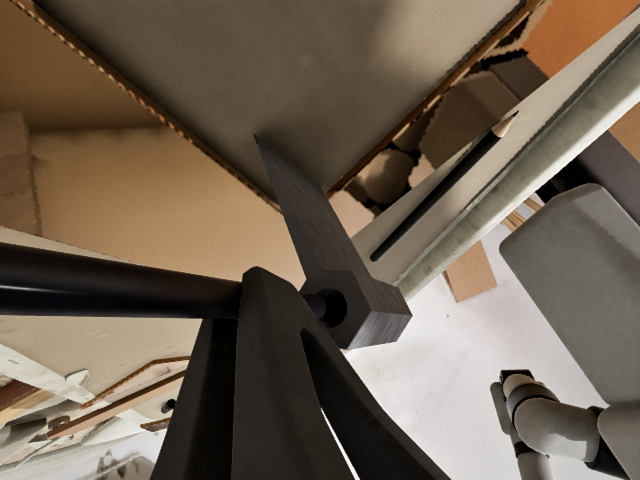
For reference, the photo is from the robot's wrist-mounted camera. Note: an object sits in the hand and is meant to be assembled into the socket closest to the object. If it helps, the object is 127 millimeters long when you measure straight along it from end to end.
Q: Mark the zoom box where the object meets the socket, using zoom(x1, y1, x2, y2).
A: zoom(260, 240, 370, 350)
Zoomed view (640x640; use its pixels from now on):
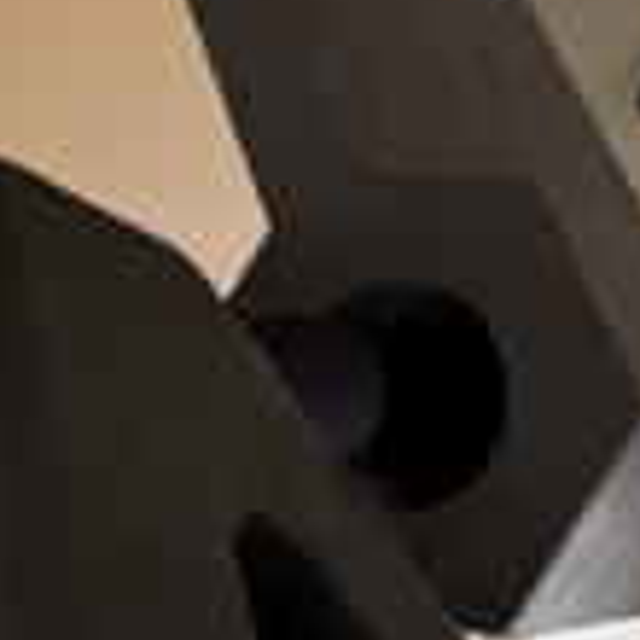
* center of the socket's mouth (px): (399, 395)
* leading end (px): (326, 393)
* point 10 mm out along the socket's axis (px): (312, 386)
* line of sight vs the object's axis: 25°
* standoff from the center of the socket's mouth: 2.2 mm
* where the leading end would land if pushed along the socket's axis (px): (345, 395)
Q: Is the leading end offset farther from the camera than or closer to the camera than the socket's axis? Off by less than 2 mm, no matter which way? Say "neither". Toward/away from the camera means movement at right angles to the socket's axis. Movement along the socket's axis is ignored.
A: farther
